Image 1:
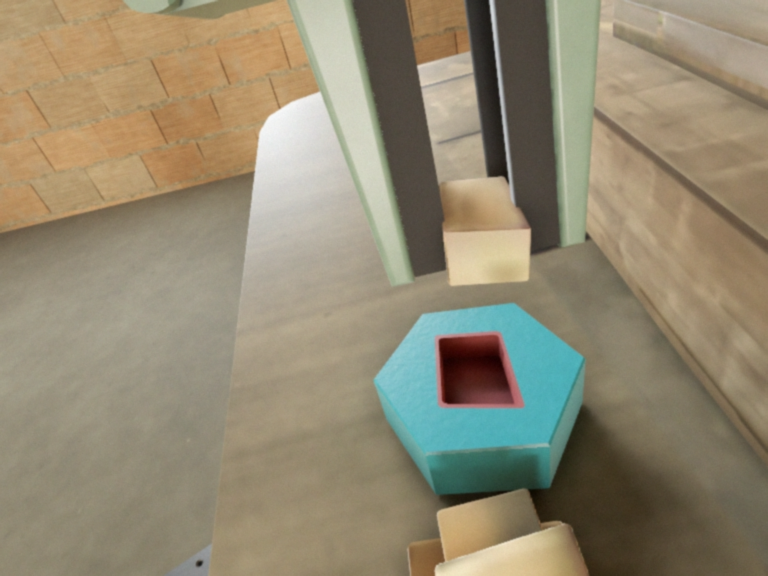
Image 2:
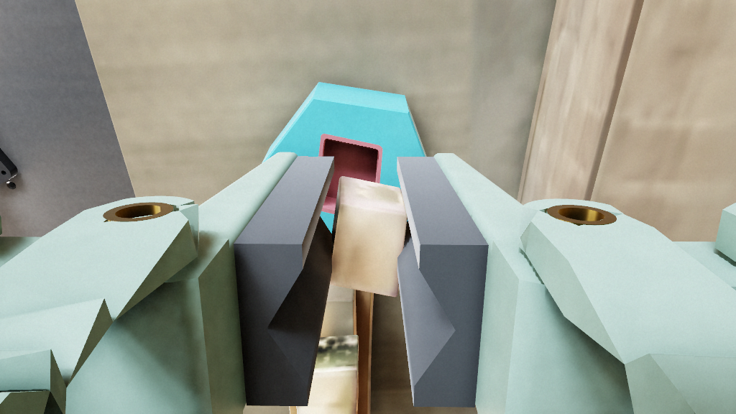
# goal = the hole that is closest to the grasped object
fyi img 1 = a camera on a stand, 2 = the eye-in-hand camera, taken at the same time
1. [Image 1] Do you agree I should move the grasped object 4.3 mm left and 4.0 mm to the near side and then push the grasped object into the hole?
Yes. It's already straight, so go ahead.
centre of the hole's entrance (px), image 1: (475, 368)
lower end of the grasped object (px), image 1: (482, 255)
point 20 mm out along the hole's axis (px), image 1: (467, 305)
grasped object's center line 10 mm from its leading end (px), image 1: (478, 212)
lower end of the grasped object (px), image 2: (367, 222)
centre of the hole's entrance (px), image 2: (349, 180)
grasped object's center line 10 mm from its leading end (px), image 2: (367, 246)
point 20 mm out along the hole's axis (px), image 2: (346, 215)
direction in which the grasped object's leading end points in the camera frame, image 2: [0.01, -0.45, 0.89]
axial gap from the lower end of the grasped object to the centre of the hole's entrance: 29.3 mm
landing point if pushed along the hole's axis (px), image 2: (368, 170)
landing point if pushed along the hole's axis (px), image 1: (492, 353)
